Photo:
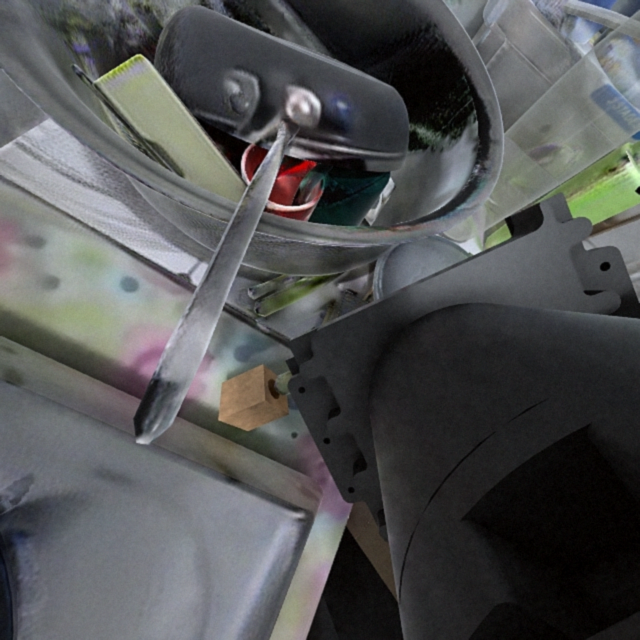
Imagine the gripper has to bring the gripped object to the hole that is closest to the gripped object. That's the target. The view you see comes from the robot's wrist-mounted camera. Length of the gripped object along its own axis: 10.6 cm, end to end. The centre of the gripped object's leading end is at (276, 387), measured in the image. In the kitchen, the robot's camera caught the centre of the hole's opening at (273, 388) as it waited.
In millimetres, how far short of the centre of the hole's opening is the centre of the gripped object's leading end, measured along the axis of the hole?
2.9 mm
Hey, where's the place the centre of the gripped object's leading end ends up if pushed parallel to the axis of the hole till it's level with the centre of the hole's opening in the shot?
(273, 389)
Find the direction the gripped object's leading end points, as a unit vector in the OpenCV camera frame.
[-0.90, 0.42, 0.14]
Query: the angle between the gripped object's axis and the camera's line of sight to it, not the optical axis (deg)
66°
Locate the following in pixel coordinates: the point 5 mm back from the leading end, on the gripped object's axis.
(282, 385)
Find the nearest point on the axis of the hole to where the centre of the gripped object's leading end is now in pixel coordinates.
(277, 387)
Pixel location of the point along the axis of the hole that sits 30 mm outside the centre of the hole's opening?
(308, 374)
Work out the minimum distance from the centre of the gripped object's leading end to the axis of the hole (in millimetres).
1.6 mm
